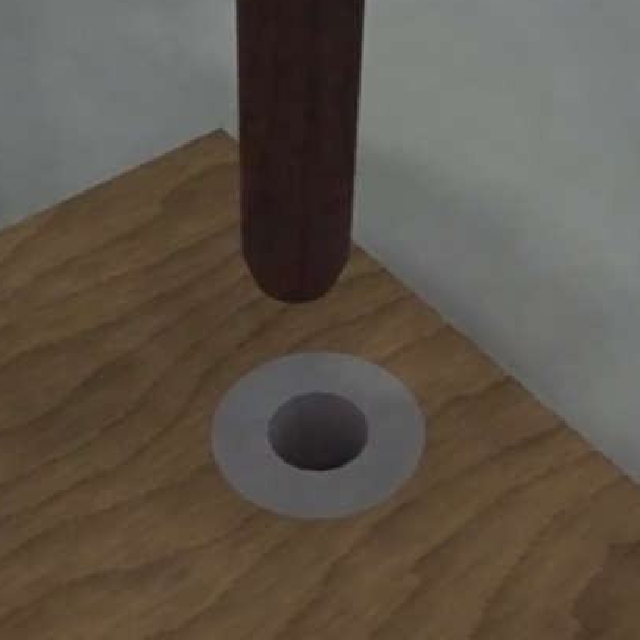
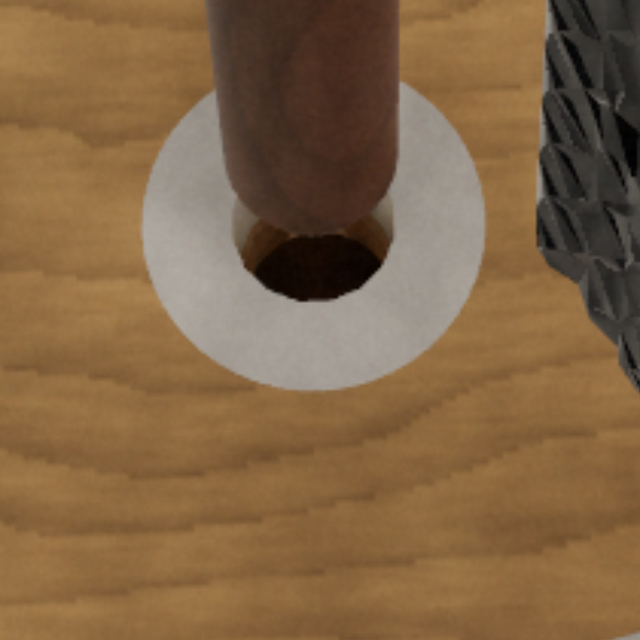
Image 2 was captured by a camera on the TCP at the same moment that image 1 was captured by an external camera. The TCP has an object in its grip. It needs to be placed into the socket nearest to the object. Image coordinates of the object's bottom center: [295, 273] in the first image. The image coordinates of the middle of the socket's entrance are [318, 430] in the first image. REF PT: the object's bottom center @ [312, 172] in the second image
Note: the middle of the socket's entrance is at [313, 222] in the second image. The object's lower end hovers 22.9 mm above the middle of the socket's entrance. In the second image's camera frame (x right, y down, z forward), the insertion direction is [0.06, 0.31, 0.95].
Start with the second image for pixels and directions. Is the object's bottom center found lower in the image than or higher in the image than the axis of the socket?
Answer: Lower
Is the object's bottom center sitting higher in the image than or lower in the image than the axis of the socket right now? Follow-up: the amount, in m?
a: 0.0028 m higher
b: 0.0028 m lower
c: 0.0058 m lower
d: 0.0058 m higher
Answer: b
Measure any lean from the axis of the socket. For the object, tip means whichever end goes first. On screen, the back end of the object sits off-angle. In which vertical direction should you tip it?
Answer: Down
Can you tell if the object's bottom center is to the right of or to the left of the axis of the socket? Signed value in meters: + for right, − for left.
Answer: 0.0005
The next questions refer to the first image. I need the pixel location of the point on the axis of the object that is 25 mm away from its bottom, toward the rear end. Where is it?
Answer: [299, 85]
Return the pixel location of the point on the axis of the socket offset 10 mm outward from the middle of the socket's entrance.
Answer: [317, 371]
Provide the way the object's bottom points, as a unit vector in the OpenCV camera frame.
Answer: [-0.05, 0.69, 0.72]
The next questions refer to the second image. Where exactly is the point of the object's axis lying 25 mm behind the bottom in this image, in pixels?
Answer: [303, 28]
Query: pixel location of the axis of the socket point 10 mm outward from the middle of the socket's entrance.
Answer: [309, 184]
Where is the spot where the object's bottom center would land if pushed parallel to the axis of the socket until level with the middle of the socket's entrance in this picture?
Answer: [320, 262]
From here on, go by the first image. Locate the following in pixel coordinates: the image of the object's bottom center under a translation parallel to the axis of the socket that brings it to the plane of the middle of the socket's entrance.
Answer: [299, 417]
